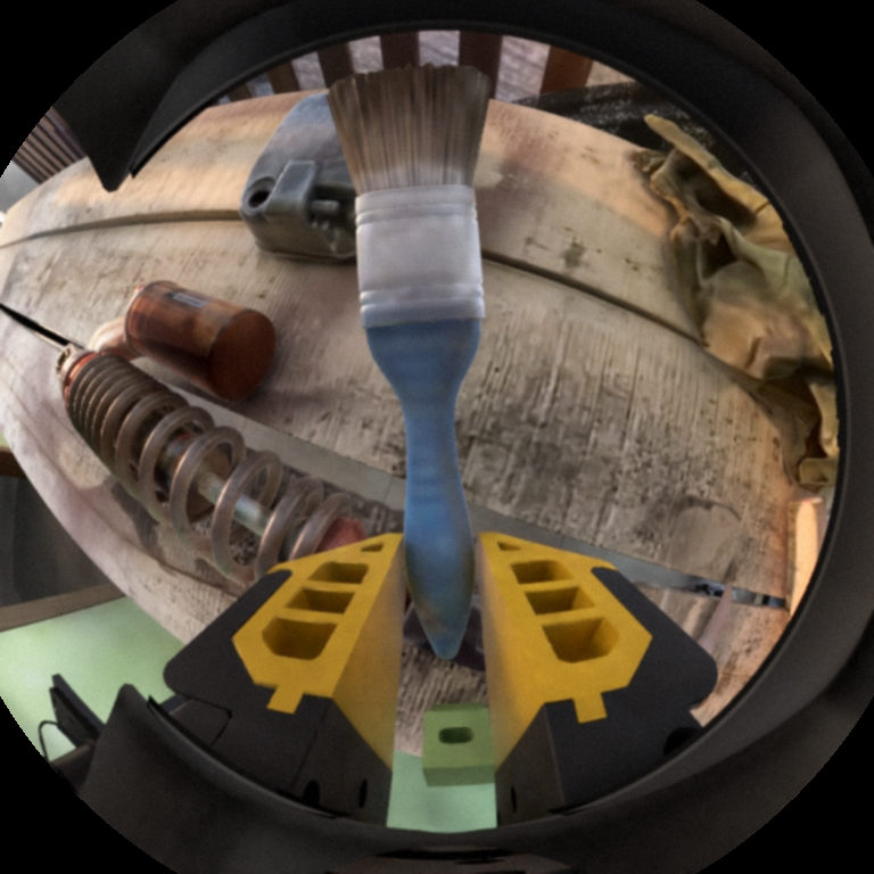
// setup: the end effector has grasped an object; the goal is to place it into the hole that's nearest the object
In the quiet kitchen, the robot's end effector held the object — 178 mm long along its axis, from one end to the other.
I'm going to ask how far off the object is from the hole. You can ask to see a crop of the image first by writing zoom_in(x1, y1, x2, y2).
zoom_in(350, 530, 590, 770)
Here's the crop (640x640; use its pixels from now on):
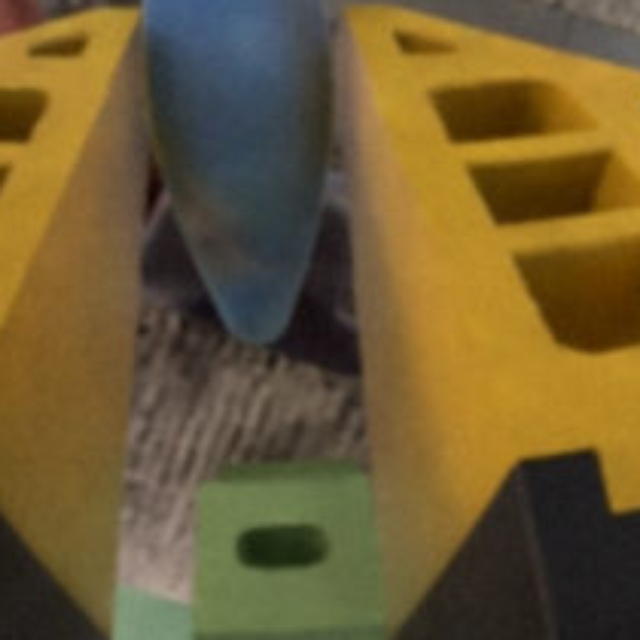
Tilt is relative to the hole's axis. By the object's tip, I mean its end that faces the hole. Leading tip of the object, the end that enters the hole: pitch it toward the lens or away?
Toward the lens
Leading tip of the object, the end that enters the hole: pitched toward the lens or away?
Away
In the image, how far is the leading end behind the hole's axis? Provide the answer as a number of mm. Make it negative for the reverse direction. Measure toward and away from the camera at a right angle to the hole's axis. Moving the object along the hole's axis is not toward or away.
8.0
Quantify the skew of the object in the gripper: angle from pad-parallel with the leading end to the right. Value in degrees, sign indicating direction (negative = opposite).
2
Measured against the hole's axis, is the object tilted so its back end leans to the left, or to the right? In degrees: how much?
Right, 1°
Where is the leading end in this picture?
(258, 337)
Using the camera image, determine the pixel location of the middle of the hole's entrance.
(283, 546)
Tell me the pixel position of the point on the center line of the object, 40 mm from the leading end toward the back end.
(239, 92)
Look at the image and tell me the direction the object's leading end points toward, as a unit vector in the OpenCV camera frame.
[0.06, 0.97, 0.24]
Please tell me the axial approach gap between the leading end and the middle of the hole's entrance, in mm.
41.7 mm
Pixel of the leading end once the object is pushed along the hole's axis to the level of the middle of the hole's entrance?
(277, 506)
